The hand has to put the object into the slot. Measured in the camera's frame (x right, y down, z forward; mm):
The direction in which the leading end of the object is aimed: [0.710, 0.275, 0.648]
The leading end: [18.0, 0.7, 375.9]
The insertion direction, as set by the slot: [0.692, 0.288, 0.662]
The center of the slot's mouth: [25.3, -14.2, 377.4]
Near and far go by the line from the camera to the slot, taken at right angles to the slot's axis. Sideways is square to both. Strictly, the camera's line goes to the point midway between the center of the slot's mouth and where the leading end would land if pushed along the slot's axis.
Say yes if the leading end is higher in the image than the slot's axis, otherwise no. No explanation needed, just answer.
no
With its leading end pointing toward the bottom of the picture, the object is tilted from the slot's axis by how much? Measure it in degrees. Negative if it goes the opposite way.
-1
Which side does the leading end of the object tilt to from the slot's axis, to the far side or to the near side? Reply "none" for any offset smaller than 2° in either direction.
none
